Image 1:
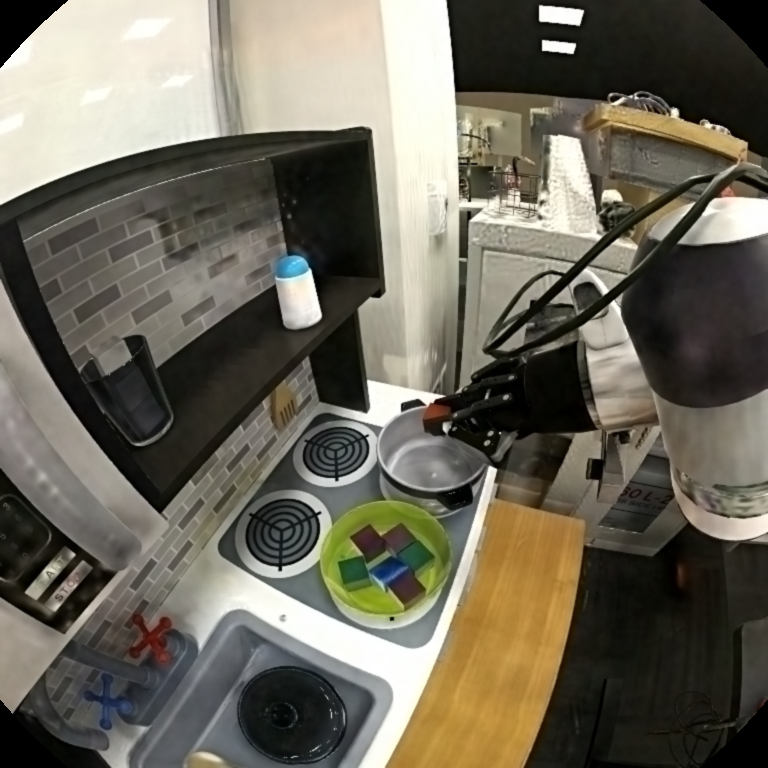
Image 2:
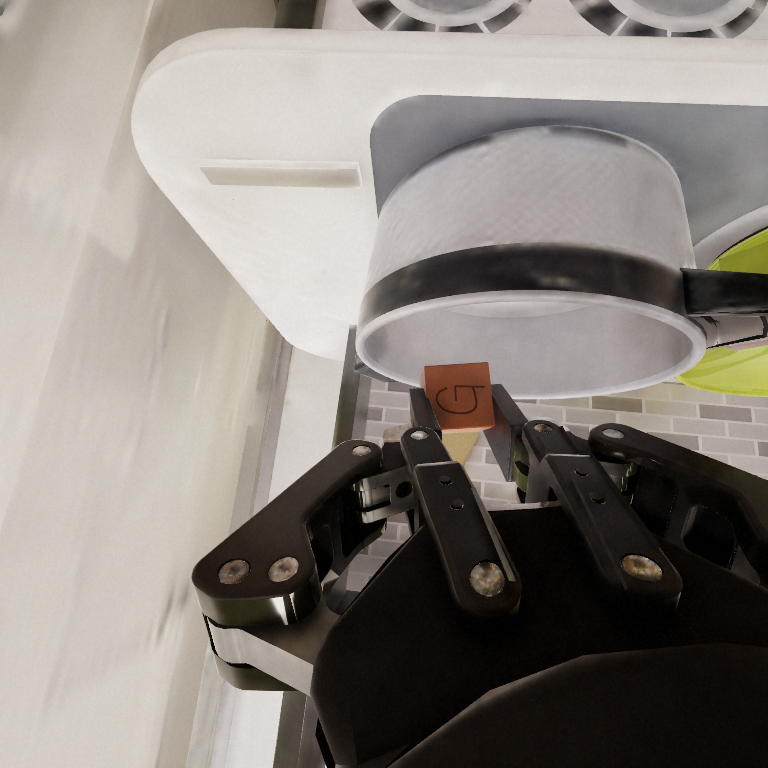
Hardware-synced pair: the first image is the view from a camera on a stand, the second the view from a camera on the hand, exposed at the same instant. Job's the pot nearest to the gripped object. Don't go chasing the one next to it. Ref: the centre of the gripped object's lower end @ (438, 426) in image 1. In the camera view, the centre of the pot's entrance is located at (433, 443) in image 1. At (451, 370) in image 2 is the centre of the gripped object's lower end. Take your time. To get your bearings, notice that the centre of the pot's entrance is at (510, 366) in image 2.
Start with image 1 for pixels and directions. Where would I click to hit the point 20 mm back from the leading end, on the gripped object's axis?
(437, 415)
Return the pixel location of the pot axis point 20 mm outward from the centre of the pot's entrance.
(433, 430)
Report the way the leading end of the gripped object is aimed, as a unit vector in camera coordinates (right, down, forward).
[0.19, 0.69, 0.70]
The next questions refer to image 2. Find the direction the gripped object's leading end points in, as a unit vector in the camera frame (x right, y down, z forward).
[-0.06, -0.98, 0.19]
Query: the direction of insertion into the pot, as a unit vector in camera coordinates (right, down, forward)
[0.10, -0.97, 0.23]
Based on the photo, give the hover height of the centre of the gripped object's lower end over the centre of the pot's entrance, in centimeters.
0.34 cm
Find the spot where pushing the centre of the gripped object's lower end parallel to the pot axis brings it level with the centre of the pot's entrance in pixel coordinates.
(451, 362)
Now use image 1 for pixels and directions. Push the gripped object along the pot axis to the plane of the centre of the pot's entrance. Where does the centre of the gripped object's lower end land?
(438, 428)
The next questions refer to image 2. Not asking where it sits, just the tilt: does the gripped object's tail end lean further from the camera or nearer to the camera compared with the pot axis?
further
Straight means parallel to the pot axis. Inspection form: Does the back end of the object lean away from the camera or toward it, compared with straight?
The back end leans 4.3° away from the camera.
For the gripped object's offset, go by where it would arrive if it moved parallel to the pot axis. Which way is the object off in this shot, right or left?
It's off to the left.
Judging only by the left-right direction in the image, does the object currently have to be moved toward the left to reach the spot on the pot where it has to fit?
No
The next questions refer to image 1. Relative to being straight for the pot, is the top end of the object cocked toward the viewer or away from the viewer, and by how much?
Toward the viewer, 8.1°
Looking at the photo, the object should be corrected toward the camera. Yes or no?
Yes
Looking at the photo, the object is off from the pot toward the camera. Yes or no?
No
